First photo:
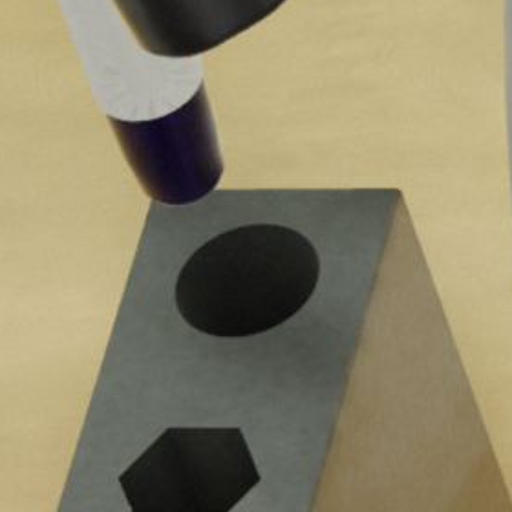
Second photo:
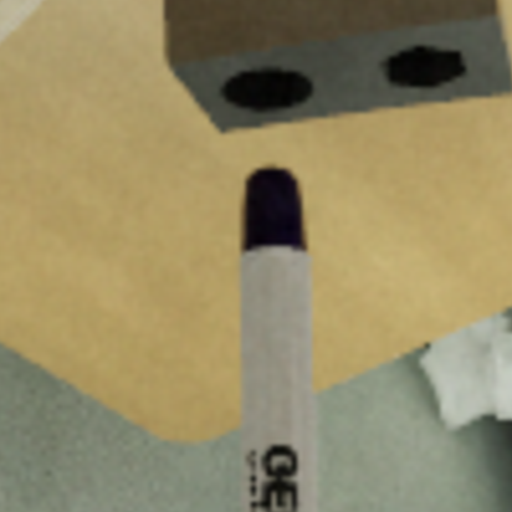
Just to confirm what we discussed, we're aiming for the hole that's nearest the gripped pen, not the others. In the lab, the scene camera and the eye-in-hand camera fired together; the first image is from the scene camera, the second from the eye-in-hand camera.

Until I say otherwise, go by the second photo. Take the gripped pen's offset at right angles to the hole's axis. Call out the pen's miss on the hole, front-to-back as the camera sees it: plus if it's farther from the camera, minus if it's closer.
+3 mm

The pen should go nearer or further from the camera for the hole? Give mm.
Nearer, 3 mm.
